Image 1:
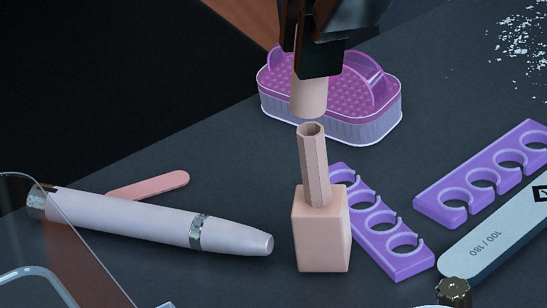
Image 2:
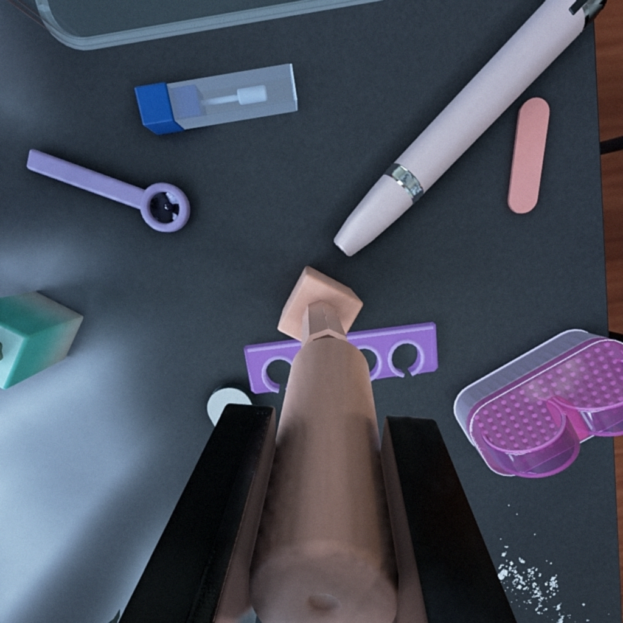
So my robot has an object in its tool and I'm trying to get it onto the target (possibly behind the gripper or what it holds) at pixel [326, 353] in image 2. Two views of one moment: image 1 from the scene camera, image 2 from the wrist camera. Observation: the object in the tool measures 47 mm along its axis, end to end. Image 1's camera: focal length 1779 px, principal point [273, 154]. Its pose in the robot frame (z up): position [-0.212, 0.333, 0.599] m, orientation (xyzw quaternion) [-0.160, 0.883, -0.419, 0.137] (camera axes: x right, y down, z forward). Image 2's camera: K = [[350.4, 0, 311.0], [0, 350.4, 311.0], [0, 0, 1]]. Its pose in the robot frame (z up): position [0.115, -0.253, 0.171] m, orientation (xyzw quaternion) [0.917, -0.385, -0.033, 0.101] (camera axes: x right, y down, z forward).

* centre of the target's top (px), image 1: [309, 129]
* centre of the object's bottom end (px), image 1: [307, 107]
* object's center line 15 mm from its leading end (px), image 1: [309, 82]
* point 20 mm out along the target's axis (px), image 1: [305, 96]
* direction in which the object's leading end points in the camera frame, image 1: [-0.05, 0.77, 0.63]
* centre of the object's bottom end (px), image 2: [329, 373]
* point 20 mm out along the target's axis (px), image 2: [332, 384]
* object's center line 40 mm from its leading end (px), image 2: [324, 540]
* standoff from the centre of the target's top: 13.5 mm
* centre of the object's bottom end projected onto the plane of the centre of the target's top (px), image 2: [326, 353]
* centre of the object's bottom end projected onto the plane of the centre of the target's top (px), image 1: [310, 129]
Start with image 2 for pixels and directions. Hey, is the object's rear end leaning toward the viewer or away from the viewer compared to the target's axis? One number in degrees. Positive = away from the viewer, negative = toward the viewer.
7
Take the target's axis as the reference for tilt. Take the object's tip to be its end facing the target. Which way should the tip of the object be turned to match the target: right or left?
Left
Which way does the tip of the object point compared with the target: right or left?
Right
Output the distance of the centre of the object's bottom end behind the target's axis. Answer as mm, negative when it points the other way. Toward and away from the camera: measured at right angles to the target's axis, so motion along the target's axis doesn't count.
0.0
